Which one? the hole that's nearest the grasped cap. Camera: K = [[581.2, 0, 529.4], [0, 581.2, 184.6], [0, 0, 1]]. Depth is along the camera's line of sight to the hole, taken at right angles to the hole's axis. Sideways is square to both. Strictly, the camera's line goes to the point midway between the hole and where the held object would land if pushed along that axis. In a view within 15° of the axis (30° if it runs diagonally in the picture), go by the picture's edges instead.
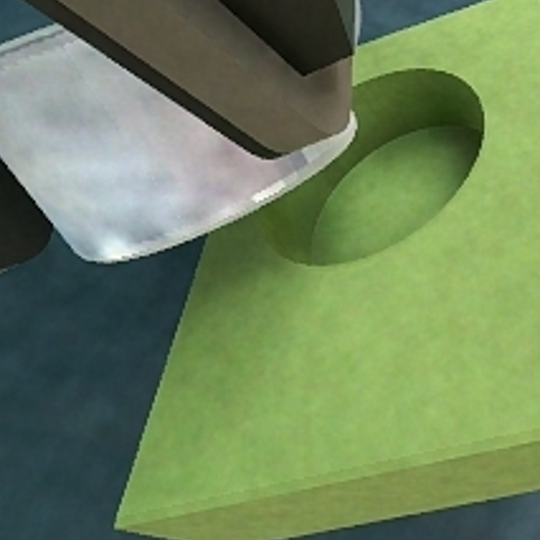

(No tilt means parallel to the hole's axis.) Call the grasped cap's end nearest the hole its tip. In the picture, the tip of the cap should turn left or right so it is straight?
right
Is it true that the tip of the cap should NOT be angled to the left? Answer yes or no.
yes
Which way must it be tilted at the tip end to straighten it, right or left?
right
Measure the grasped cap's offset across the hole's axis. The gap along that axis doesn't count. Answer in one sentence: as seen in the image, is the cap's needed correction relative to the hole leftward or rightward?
Its needed correction is rightward.
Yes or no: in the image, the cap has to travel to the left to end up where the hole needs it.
No
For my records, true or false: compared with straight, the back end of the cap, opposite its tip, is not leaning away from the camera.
False
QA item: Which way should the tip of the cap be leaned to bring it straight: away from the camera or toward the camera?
The tip should be leaned 20° away from the camera.
